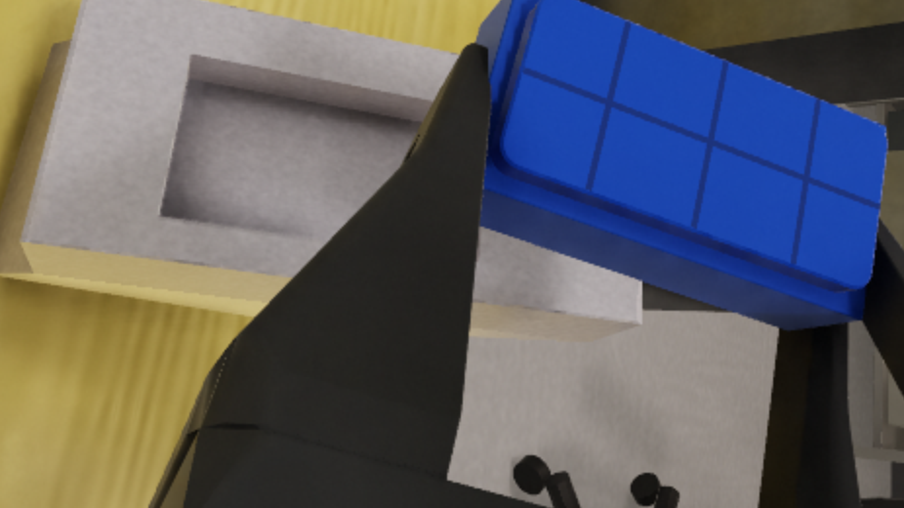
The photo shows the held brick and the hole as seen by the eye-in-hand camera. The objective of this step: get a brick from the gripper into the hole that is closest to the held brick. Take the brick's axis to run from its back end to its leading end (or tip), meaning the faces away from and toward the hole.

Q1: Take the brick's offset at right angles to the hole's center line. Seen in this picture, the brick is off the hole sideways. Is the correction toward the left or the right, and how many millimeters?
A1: Toward the left, 37.3 mm
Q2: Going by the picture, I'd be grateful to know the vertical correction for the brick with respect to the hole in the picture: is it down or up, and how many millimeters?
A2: Up, 21.5 mm
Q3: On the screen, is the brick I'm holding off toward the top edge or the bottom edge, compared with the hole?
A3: bottom
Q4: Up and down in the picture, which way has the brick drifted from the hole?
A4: Down
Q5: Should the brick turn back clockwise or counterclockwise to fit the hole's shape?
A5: counterclockwise
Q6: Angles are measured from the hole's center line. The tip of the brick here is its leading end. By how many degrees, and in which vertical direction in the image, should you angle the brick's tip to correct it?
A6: 4° down
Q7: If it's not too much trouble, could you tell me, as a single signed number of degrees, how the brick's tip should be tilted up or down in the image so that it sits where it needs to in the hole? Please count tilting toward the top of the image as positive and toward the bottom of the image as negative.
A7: -4°
